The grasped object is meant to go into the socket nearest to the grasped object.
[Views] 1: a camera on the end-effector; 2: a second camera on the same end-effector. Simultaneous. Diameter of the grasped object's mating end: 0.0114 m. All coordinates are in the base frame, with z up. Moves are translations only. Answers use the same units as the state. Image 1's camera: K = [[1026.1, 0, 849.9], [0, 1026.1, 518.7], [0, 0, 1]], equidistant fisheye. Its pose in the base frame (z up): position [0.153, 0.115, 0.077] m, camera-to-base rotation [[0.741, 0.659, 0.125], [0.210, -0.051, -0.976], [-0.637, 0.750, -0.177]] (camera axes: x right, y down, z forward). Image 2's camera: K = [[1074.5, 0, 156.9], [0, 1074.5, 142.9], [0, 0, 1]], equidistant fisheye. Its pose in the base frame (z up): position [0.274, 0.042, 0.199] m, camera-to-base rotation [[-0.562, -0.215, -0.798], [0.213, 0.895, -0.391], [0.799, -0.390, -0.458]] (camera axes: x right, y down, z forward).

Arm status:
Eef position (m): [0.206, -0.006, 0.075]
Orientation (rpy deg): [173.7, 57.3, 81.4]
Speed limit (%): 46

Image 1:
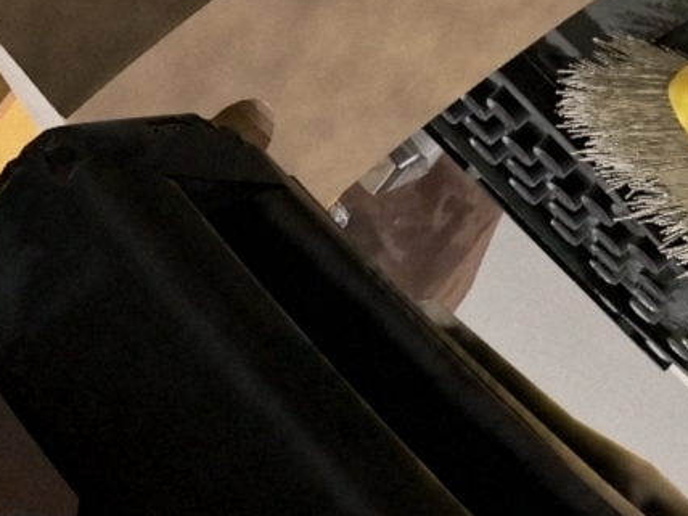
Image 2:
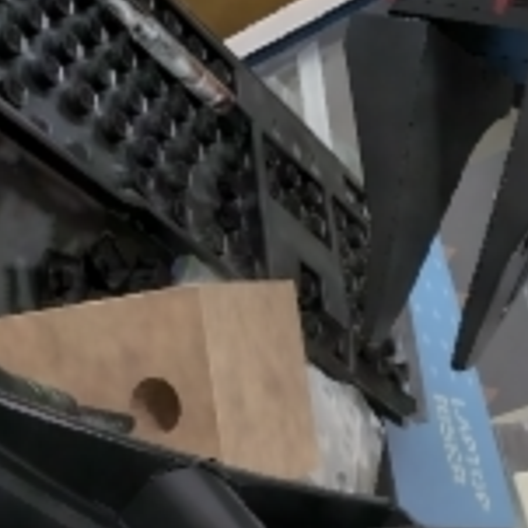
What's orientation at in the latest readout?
[173.7, 57.3, 81.4]
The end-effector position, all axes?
[0.206, -0.006, 0.075]
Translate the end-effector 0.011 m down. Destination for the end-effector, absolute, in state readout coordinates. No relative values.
[0.206, -0.006, 0.064]
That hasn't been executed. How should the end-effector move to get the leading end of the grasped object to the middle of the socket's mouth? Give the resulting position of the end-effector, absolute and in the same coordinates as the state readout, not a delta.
[0.194, -0.010, 0.075]
